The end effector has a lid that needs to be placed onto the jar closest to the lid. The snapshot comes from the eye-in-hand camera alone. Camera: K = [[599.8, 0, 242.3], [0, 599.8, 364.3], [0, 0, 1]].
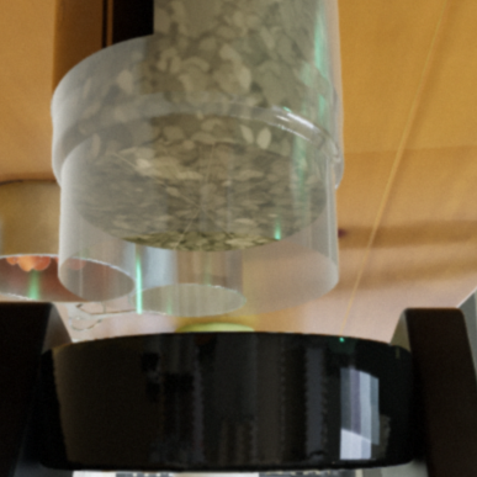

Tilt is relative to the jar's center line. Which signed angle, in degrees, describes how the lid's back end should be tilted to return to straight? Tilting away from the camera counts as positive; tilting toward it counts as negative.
-3°
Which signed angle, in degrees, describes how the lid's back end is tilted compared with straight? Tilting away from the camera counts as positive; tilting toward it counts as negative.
+3°
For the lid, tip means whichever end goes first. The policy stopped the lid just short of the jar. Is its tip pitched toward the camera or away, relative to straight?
Its tip is pitched toward the camera.
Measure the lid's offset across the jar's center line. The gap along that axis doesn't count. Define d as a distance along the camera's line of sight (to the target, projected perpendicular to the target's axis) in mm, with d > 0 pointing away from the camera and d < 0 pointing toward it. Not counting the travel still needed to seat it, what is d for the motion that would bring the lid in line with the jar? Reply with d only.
8
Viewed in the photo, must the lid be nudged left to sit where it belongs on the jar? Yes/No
Yes
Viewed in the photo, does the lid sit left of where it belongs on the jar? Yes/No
No
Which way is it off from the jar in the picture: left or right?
Right
